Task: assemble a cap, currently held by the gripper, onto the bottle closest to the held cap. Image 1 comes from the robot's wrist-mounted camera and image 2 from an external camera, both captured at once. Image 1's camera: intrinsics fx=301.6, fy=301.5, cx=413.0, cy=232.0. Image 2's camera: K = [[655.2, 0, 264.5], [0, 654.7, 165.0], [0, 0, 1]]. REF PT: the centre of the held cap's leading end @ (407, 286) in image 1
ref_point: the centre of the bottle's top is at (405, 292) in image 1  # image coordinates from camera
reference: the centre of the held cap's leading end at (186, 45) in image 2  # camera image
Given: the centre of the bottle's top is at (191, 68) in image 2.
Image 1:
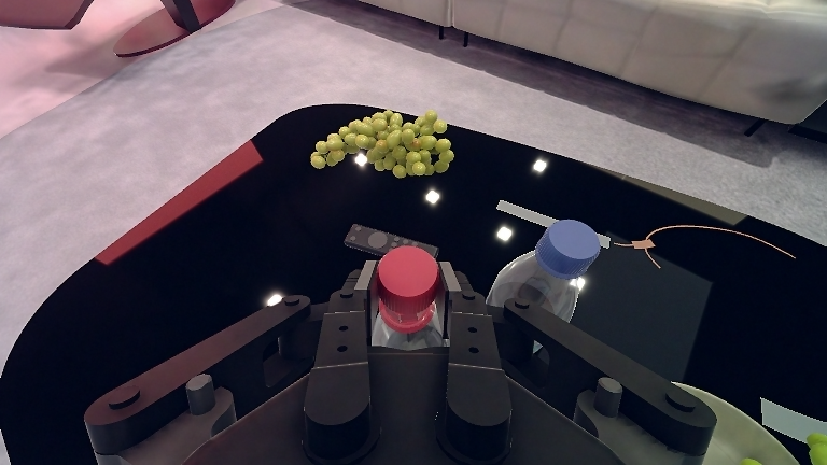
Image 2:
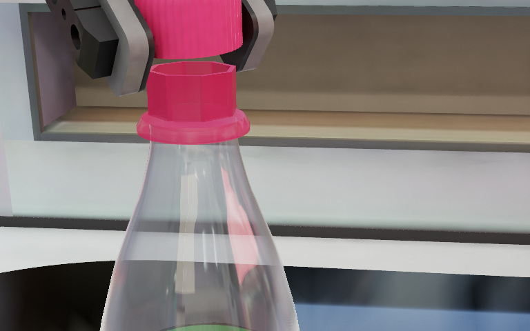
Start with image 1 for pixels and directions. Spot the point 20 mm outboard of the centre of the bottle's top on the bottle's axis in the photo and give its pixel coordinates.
(402, 275)

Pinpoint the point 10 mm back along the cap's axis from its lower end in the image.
(407, 276)

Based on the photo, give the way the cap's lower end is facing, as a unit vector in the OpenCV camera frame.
[-0.02, 0.61, 0.79]

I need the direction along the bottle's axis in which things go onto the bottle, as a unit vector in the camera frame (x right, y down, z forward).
[0.05, 0.56, 0.83]

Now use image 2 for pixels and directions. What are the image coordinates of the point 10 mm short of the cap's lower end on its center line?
(183, 7)

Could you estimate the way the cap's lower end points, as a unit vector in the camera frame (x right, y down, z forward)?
[0.02, 0.92, 0.40]

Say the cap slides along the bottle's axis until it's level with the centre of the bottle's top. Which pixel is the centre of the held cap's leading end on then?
(187, 69)

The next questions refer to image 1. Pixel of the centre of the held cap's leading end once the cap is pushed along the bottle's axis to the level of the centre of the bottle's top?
(408, 291)

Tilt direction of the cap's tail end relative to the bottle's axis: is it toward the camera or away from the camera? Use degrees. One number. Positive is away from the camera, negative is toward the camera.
+3

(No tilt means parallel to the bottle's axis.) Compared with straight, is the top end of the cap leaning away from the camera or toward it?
Away

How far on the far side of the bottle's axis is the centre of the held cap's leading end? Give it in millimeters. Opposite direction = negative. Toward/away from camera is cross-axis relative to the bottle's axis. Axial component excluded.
0

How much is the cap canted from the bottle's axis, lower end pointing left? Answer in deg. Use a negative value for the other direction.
+5

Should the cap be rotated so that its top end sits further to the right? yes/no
no

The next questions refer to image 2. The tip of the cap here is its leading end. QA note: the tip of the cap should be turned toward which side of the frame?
Left

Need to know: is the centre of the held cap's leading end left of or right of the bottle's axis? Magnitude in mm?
1 mm left

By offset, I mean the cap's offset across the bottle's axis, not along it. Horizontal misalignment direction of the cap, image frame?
left
